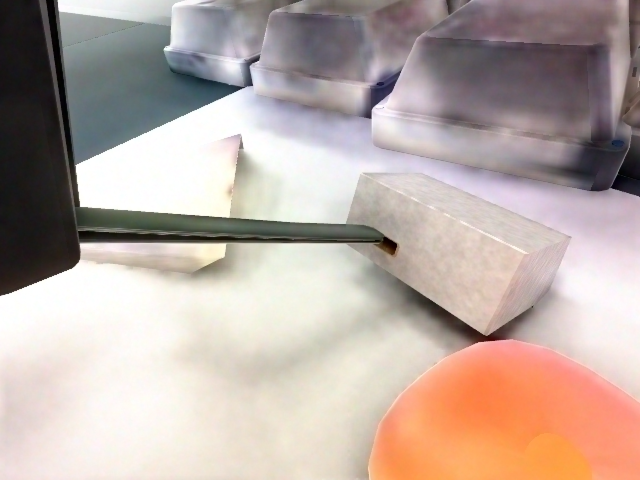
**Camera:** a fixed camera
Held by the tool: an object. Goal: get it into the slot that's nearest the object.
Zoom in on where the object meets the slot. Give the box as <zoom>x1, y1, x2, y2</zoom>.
<zoom>260, 130, 460, 330</zoom>
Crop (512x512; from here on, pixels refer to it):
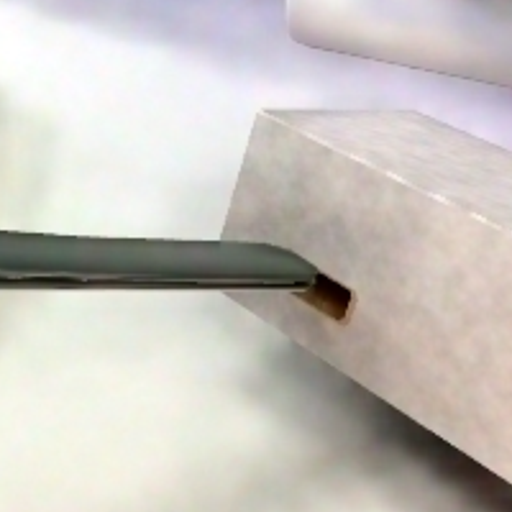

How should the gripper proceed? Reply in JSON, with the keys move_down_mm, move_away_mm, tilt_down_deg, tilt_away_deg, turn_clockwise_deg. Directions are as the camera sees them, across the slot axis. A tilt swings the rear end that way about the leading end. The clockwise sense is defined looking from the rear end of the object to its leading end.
{"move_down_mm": 2.1, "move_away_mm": 1.7, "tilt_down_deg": 10, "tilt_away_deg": -12, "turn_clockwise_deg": 4}

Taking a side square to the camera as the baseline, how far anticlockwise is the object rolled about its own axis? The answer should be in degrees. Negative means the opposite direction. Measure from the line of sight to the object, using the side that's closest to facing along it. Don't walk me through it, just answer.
-21

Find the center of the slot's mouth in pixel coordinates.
x=309, y=284

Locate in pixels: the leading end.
x=301, y=266

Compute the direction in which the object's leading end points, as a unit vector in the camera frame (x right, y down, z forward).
[0.86, 0.02, 0.51]

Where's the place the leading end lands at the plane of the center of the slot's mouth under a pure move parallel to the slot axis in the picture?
x=317, y=264

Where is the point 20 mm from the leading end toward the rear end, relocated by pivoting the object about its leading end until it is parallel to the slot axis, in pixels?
x=177, y=287
